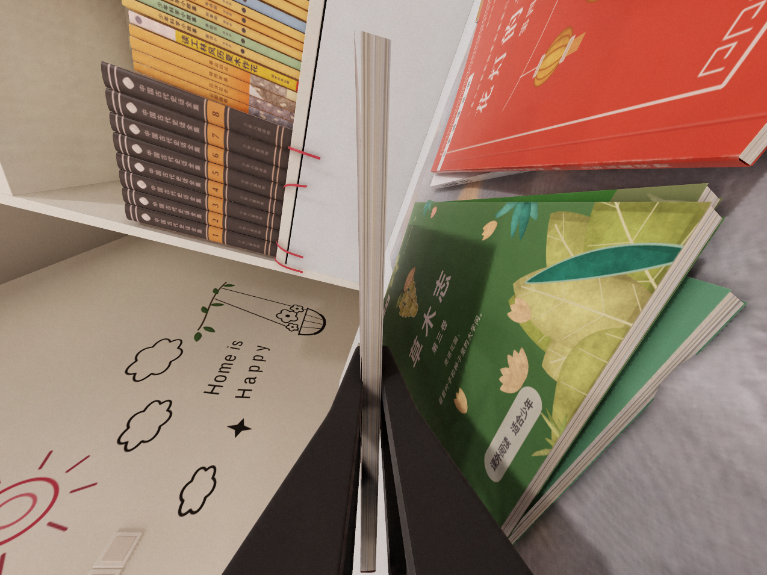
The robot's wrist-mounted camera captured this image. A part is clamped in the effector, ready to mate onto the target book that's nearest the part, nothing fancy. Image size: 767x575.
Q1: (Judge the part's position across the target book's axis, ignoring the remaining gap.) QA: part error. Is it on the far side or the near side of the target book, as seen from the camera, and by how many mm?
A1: Far side, 12.9 mm
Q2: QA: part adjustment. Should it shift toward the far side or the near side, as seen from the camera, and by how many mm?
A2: Near side, 12.9 mm
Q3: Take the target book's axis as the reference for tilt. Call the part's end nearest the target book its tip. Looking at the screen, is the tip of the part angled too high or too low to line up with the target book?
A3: Too high
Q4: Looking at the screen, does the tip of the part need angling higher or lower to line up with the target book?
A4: Lower
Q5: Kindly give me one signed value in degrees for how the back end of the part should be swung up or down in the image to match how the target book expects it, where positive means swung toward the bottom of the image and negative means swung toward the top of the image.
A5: -13°
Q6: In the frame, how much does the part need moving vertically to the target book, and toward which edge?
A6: 16.2 mm, toward the bottom edge
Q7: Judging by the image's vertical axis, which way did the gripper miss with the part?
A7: Up
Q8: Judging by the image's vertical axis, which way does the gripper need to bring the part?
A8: Down
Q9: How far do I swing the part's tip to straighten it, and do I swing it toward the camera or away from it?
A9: 10°, away from the camera
